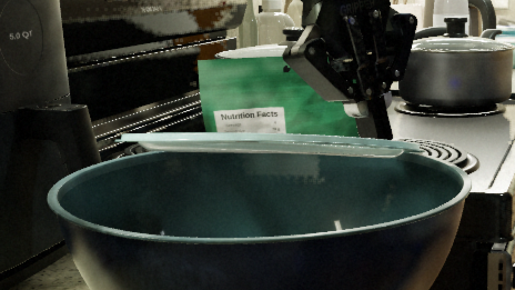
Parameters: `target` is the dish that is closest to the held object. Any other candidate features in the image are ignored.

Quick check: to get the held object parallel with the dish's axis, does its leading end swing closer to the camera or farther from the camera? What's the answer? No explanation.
farther
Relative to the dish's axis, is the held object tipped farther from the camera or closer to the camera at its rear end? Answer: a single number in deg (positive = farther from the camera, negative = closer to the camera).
11
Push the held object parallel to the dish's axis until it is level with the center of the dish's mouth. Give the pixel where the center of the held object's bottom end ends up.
(272, 178)
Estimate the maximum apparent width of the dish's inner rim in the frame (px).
404 px
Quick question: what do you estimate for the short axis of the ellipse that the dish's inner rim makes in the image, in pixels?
93 px
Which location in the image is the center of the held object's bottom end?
(272, 154)
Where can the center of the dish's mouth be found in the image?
(267, 183)
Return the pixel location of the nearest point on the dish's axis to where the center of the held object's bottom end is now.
(267, 159)
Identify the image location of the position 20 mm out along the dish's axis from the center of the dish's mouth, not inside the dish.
(267, 156)
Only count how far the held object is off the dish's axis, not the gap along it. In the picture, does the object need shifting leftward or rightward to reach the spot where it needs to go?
It needs shifting leftward.
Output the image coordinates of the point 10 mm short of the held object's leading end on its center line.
(272, 141)
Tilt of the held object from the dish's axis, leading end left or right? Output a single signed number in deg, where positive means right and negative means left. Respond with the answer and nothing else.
-3
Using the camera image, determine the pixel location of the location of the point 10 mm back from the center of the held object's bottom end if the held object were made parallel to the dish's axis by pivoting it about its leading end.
(272, 141)
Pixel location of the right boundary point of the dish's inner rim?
(459, 177)
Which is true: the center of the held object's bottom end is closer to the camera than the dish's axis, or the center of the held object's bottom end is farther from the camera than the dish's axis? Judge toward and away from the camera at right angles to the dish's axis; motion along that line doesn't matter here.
farther
